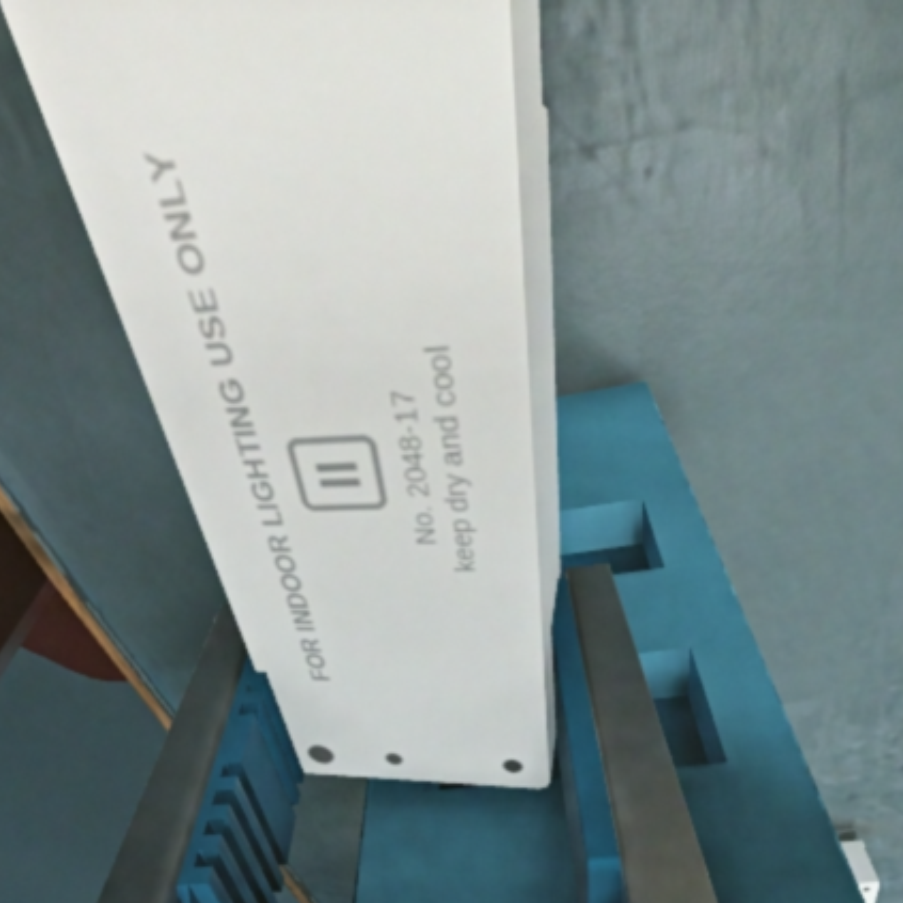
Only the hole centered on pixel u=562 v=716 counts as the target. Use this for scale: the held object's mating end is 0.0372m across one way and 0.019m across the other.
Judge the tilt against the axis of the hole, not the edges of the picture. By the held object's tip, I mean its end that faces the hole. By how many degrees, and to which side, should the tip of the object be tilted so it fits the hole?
3° to the right
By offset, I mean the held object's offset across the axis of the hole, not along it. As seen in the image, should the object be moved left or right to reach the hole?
Right
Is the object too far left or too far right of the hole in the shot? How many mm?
Left, 20 mm
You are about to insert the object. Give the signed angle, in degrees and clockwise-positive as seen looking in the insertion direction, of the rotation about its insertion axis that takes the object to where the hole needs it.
-9°
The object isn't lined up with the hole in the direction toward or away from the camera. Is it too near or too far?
Too near
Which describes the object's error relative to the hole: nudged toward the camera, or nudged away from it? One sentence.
It's nudged toward the camera.
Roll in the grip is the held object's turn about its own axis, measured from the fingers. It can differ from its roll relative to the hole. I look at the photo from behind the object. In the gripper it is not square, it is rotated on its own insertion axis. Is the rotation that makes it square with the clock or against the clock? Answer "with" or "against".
against
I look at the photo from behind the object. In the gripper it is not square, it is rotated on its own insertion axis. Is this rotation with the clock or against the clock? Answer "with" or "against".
with
